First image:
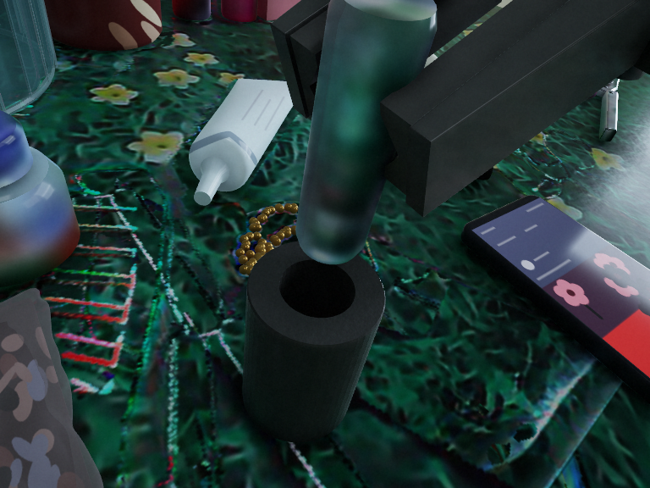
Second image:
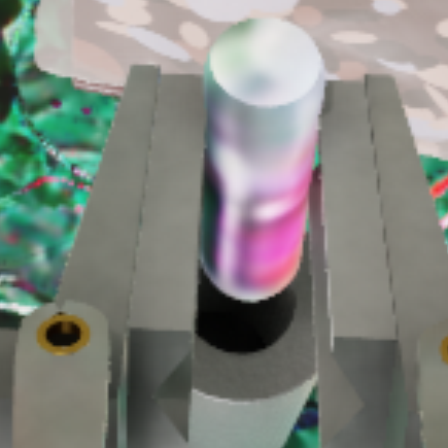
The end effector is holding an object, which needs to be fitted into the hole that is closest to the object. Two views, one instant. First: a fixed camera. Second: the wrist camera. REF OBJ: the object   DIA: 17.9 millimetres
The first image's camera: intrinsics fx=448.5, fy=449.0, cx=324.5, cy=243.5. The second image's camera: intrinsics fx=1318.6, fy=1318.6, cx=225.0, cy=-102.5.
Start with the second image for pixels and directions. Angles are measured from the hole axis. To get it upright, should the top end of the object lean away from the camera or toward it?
toward
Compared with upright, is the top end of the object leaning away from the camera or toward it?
away
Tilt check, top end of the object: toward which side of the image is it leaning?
Left
